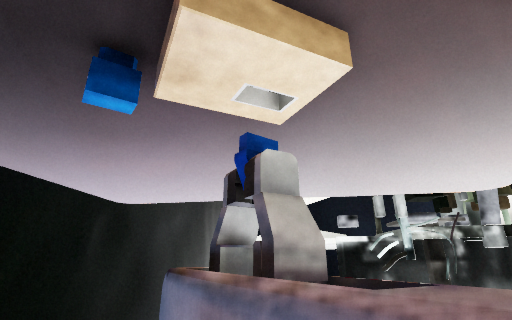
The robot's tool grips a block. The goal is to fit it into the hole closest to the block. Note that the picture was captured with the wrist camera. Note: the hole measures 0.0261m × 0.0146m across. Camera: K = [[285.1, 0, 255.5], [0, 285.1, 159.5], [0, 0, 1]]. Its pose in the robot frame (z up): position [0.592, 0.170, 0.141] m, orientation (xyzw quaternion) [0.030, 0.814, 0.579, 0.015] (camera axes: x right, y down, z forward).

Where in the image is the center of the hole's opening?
(264, 99)
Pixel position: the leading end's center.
(259, 139)
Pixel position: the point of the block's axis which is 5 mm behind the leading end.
(259, 148)
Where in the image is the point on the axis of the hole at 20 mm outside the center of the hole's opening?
(265, 136)
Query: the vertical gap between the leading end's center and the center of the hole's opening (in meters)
0.0211 m
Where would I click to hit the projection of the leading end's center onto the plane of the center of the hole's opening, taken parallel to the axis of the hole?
(258, 99)
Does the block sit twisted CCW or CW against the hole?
It sits twisted 9° CW.
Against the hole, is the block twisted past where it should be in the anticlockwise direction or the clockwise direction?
clockwise
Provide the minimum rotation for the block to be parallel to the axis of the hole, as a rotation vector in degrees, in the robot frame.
[-1, -1, 0]
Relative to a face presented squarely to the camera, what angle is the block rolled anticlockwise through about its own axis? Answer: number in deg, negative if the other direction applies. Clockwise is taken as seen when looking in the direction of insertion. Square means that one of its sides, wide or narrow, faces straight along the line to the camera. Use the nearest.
-35
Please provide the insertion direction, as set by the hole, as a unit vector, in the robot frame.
[0.00, 0.00, -1.00]
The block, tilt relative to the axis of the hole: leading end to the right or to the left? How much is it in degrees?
right, 1 degree
